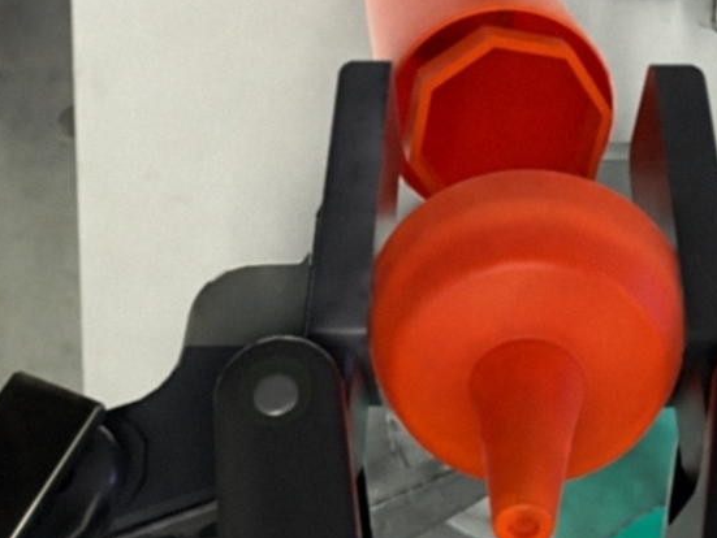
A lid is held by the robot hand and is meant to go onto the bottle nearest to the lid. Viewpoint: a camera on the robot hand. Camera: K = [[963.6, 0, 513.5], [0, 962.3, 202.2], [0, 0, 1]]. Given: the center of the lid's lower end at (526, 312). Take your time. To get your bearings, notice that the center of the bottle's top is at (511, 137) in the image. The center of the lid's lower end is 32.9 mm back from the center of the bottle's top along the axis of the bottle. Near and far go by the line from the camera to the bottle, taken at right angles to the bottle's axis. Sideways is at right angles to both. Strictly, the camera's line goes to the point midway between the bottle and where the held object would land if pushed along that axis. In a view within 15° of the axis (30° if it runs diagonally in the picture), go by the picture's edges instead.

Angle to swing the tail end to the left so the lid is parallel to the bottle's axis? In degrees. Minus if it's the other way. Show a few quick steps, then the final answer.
Leading end at (526, 312)
30 mm back along its center line: (538, 501)
If it were straight, that would be at (604, 491)
The difference has a component of 63.3 px to the left
At about 11.99 px/mm, that's 63.3 / 11.99 = 5.3 mm
Its tail end leans asin(5.3 / 30) = 10° that way, so its leading end points to the right
Answer: -10
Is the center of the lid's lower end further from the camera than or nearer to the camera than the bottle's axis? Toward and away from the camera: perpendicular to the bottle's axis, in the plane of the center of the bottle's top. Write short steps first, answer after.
Leading end at (526, 312), bottle at (511, 137)
Gap along the axis ≈ 32.9 mm
Pushed straight on, it lands at (475, 196)
Its miss has a component of 35.7 px further from the camera
Scale that way ≈ 6.48 px/mm
Offset = 35.7 / 6.48 = 5.5 mm
Answer: Further
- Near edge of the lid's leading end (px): (457, 180)
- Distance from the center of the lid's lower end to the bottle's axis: 10.0 mm
